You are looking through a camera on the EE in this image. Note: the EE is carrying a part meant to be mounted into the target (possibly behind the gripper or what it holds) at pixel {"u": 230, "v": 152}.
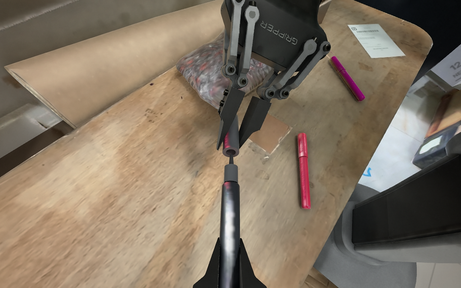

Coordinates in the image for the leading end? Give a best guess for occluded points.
[231, 155]
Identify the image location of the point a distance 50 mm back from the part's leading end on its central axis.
[230, 212]
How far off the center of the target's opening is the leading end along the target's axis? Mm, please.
3.1 mm
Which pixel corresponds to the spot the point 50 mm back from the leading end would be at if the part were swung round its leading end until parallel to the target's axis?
[230, 210]
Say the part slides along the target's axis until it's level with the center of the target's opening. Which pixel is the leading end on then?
[231, 152]
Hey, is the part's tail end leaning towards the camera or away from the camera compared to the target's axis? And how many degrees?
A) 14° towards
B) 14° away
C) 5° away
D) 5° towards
C
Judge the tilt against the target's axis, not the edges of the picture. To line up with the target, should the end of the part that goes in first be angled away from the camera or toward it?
away
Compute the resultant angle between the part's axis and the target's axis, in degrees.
5°
